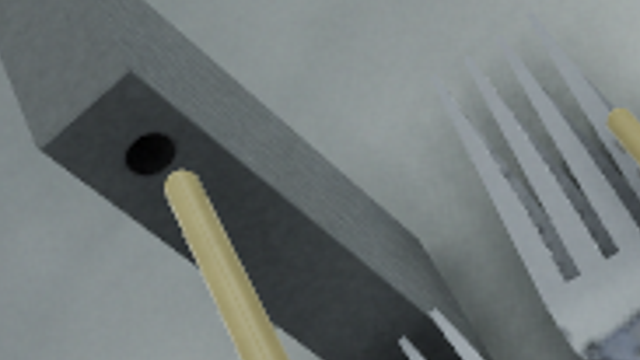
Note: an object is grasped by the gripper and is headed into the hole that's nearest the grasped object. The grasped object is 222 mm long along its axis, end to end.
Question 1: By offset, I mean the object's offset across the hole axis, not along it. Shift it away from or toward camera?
Away

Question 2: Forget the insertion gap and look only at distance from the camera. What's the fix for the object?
Move it away from the camera.

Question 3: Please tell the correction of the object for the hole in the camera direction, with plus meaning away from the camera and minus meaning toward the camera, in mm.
+5.6 mm

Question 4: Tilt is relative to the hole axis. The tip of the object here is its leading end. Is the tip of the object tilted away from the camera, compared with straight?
No

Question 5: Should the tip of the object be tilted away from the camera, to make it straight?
Yes
